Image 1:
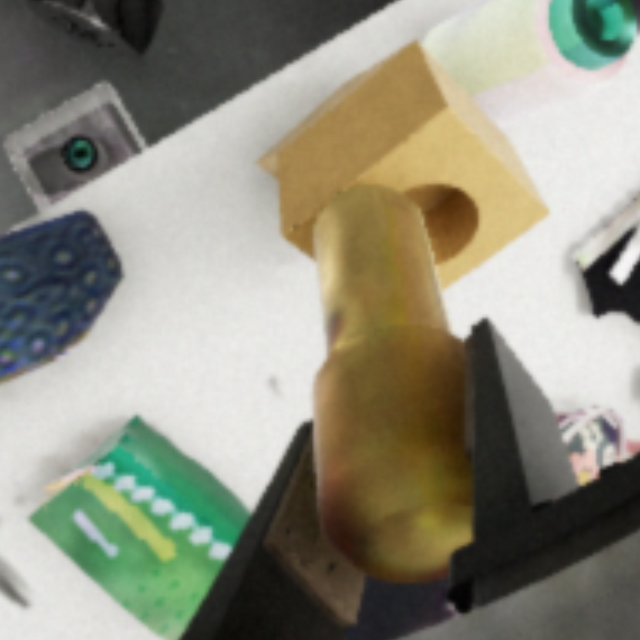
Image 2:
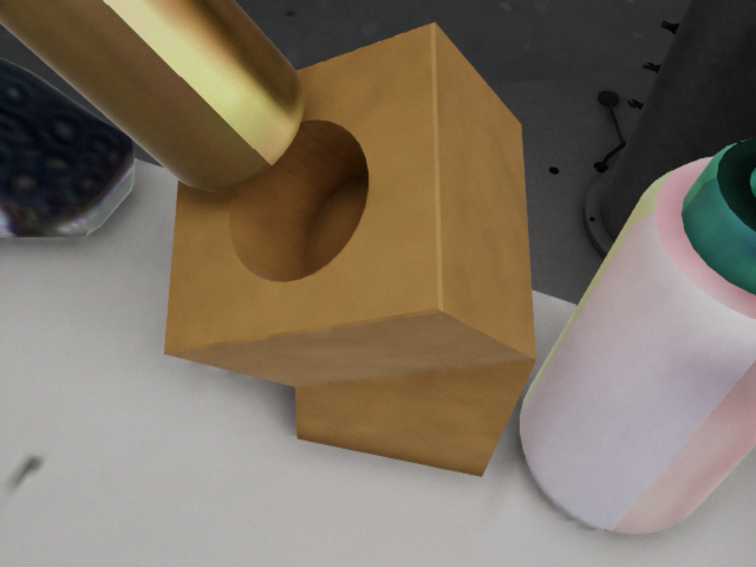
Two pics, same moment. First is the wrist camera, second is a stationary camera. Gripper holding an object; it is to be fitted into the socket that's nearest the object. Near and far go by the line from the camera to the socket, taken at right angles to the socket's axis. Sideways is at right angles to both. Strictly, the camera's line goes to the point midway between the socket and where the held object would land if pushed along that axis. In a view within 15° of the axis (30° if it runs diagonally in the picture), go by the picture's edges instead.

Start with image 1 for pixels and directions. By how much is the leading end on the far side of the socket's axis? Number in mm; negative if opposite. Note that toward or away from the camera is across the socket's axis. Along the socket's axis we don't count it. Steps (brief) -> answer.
Image 1: leading end at (368, 230), socket at (426, 227)
Image 2: leading end at (239, 127), socket at (295, 199)
Let g be the gap along the axis, d the offset away from image 1's camera, and s the offset to the right in image 1
s ≈ -17.4 mm
In image 1 it looks -4.5 mm out along the axis: 0.66 g + 0.75 d + 0.04 s = -4.5
In image 2 it looks -7.2 mm across the axis (down is positive): 0.99 d - 0.15 s = -7.2
Solving: g = 5.5 mm, d = -9.9 mm
Answer: -9.9

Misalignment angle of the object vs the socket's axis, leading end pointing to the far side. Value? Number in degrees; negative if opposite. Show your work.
Leading end at (368, 230)
50 mm back along its center line: (385, 331)
If it were straight, that would be at (394, 356)
The difference has a component of 23.8 px to the near side
At about 2.6 px/mm, that's 23.8 / 2.6 = 9.2 mm
Its rear end leans asin(9.2 / 50) = 11° that way, so its leading end points to the far side
Answer: 11

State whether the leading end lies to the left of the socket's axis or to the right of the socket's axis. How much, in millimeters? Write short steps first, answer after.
Leading end at (368, 230), socket at (426, 227)
Gap along the axis ≈ 5.5 mm
Pushed straight in, it lands at (366, 219)
Its miss has a component of 56.1 px left
Scale that way ≈ 3.23 px/mm
Offset = 56.1 / 3.23 = 17.4 mm
Answer: Left, 17.4 mm
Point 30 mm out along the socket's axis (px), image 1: (446, 293)
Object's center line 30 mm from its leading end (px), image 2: (143, 28)
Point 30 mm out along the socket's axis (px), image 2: (189, 137)
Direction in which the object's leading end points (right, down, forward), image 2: [0.43, 0.42, 0.80]
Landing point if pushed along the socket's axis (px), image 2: (256, 137)

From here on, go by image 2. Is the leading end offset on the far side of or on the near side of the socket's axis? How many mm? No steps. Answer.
Far side, 18.8 mm

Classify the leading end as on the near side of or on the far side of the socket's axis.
Far side
